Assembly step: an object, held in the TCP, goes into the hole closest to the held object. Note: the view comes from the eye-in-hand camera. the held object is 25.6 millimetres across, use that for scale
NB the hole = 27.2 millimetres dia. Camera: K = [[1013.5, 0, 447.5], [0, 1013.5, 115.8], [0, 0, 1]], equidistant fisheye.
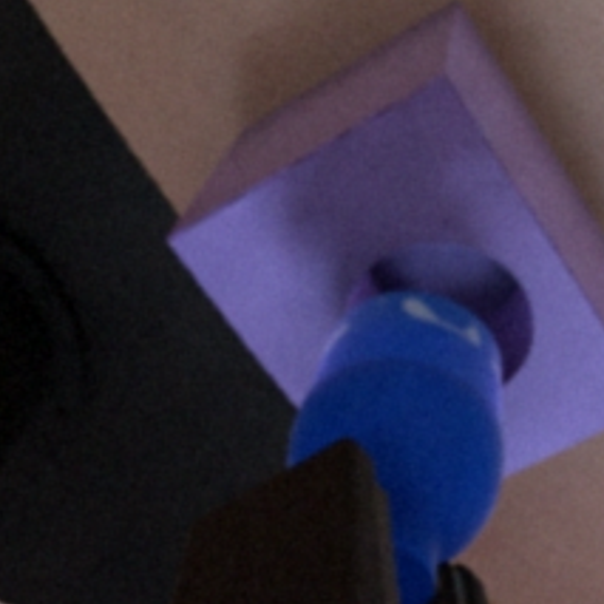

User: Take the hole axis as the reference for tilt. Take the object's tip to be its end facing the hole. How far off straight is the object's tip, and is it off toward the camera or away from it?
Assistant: 3°, toward the camera
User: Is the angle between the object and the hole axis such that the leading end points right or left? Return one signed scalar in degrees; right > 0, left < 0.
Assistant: 1
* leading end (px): (414, 362)
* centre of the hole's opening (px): (439, 328)
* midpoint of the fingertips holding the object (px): (340, 577)
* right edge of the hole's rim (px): (533, 338)
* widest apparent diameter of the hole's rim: 189 px
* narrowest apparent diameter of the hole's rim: 162 px
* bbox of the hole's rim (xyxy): [345, 243, 534, 405]
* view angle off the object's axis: 35°
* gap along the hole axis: 9 mm
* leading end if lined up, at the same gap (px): (435, 362)
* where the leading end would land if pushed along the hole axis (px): (418, 327)
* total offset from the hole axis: 3 mm
